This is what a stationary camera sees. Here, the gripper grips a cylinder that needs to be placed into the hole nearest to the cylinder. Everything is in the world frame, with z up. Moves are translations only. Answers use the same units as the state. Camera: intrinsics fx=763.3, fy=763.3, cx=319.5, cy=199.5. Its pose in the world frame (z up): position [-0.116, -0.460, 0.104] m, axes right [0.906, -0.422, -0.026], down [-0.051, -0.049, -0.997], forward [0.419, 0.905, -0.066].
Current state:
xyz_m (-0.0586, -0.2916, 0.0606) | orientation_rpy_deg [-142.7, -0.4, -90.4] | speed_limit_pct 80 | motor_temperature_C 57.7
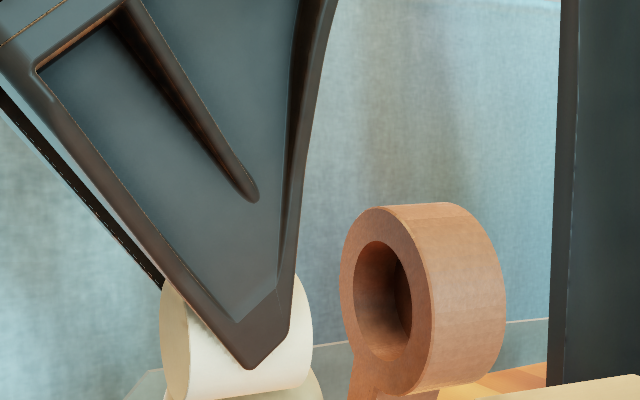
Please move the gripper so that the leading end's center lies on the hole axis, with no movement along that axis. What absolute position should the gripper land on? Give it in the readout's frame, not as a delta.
(-0.0586, -0.2790, 0.0612)
